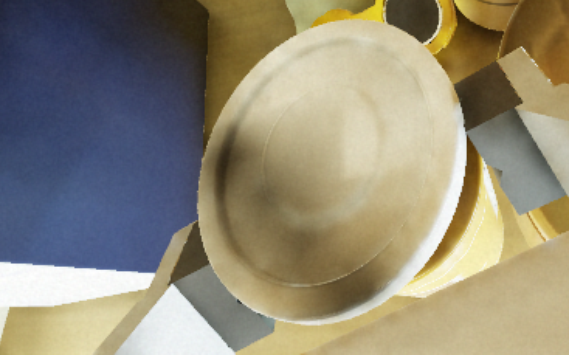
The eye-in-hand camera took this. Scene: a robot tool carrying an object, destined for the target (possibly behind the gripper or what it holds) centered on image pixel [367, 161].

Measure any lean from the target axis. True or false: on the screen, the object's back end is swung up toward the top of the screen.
True
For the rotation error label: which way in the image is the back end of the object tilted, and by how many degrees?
Left, 11°
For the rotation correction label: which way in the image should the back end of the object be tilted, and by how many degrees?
Right, 11°
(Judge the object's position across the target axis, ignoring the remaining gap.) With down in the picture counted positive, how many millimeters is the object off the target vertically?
4 mm
